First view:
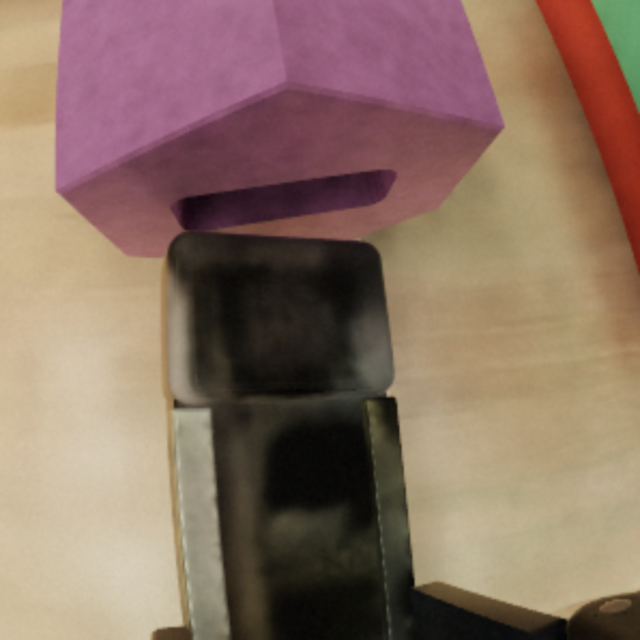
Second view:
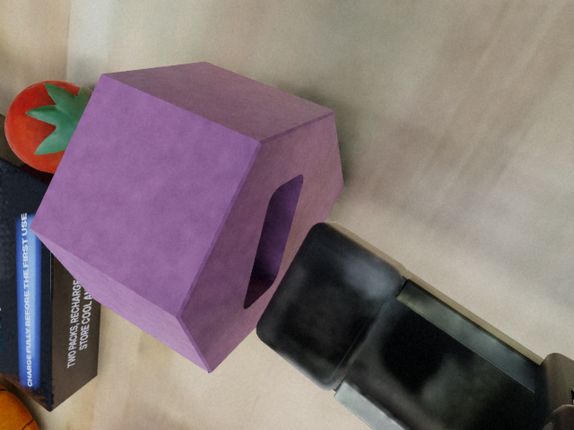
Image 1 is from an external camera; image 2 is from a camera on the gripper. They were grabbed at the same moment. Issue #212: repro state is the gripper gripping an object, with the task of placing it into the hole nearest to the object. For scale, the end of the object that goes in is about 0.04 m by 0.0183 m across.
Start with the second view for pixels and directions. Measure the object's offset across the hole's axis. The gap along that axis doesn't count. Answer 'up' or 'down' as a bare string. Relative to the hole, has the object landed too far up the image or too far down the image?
down
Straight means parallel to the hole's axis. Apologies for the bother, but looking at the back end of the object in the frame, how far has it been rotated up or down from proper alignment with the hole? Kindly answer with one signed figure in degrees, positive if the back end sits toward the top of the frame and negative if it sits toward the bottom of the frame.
-8°
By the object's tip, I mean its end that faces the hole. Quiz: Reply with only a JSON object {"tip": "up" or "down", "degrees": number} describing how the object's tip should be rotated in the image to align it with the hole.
{"tip": "down", "degrees": 8}
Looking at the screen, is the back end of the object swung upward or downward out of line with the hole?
downward
